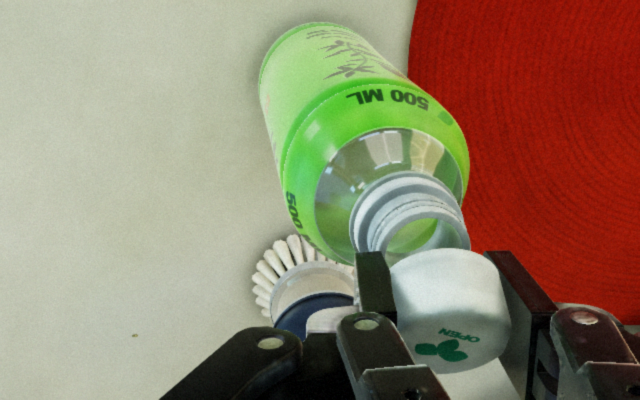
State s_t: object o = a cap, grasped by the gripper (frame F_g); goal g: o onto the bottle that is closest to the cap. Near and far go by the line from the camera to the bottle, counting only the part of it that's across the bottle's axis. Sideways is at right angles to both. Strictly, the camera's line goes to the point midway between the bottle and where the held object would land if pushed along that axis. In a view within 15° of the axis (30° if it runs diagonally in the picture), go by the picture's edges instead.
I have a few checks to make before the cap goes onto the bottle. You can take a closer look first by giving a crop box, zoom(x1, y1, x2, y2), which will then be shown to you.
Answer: zoom(330, 180, 530, 380)
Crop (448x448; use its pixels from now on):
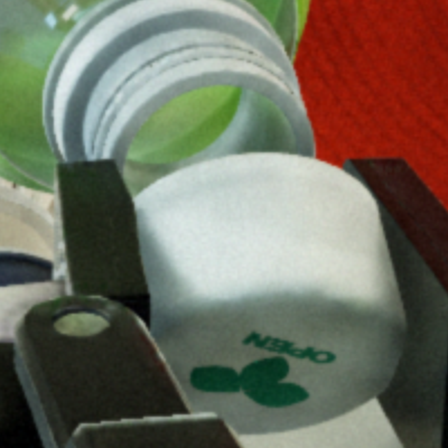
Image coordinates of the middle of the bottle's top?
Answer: [211, 168]
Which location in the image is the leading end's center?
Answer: [242, 233]
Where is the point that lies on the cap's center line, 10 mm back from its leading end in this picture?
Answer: [256, 309]
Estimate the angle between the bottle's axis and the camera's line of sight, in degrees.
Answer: 33
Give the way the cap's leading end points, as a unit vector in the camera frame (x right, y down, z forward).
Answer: [-0.02, -0.72, 0.69]
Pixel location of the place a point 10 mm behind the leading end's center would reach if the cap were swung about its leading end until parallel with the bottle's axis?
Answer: [271, 281]
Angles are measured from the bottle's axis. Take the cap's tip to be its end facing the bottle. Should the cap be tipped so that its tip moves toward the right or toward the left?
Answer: Its tip should move toward the left.
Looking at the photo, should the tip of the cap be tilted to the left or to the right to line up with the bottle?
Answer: To the left.
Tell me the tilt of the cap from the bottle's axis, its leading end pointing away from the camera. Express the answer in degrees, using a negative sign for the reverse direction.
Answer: -18
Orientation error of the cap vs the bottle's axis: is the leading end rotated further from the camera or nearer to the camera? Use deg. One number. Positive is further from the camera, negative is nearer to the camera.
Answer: -18
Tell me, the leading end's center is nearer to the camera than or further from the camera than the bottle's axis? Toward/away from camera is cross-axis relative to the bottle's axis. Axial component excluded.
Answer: Further
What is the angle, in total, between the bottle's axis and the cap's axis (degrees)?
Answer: 24
